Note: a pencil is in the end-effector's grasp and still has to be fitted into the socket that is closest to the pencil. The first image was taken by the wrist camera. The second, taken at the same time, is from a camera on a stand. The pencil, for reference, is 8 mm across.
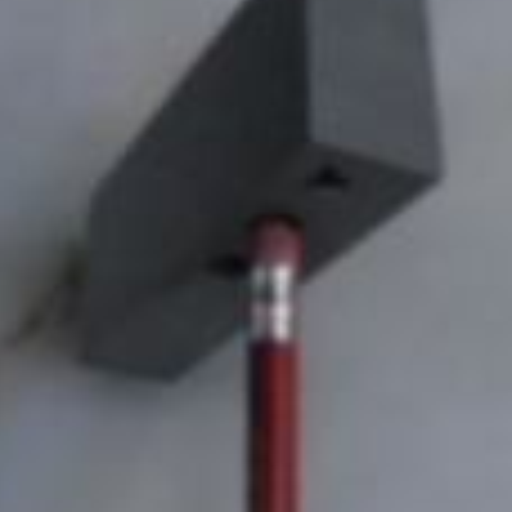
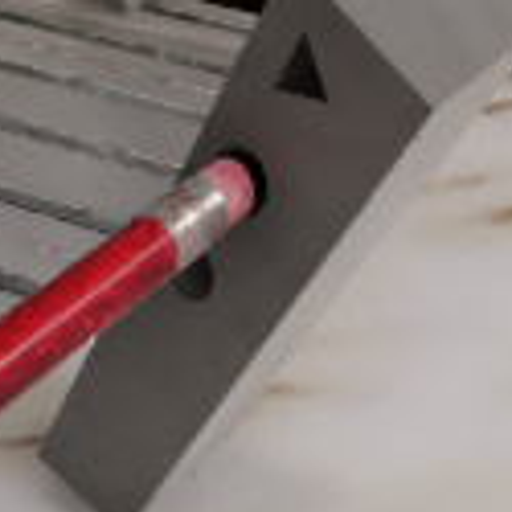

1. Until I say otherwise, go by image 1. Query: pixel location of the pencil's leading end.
(273, 231)

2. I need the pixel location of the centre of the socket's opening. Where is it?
(274, 226)

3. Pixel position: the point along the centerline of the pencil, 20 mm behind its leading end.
(272, 350)

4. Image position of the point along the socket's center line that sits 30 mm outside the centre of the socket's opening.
(275, 405)

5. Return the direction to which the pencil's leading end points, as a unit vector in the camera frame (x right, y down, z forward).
[-0.01, -0.94, 0.33]

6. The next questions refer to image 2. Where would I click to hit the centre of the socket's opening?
(239, 183)

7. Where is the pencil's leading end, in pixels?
(234, 185)

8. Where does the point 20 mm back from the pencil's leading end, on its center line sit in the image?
(148, 251)

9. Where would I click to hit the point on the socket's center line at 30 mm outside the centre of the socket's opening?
(107, 275)

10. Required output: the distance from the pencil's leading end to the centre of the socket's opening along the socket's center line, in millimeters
1

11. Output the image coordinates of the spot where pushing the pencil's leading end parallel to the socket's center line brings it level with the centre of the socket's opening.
(238, 183)

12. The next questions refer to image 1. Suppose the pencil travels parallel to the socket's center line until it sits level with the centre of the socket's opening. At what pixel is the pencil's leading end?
(273, 226)

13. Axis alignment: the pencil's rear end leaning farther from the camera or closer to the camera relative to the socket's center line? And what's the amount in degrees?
2° farther

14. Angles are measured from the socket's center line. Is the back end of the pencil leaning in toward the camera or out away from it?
away

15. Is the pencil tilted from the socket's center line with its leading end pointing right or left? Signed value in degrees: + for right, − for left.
1
